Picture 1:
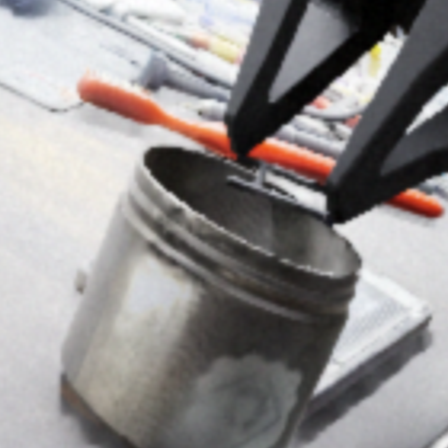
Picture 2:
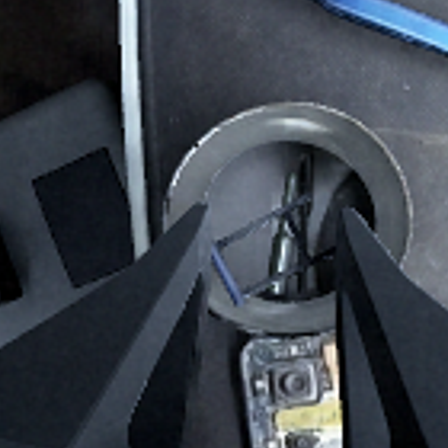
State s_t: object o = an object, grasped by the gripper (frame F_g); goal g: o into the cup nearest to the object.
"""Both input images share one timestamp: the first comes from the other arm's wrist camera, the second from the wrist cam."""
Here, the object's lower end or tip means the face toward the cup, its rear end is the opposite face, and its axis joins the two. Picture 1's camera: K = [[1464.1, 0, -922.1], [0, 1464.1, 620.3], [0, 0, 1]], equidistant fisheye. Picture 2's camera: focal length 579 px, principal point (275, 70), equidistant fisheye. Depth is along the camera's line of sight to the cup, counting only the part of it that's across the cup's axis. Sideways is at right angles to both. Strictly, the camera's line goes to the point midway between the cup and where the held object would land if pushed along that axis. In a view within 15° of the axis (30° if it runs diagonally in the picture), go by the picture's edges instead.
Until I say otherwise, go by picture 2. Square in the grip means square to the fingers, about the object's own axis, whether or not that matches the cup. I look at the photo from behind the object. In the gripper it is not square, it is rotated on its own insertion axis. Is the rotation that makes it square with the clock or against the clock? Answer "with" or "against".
with

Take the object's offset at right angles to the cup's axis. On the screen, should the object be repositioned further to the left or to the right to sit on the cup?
It should be repositioned further to the right.

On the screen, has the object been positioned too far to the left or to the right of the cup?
It has been positioned too far to the left.

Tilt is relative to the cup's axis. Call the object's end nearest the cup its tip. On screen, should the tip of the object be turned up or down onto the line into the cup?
up

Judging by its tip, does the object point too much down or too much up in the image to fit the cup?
down

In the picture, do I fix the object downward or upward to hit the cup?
Fix it upward in the picture.

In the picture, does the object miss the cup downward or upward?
It misses downward in the picture.
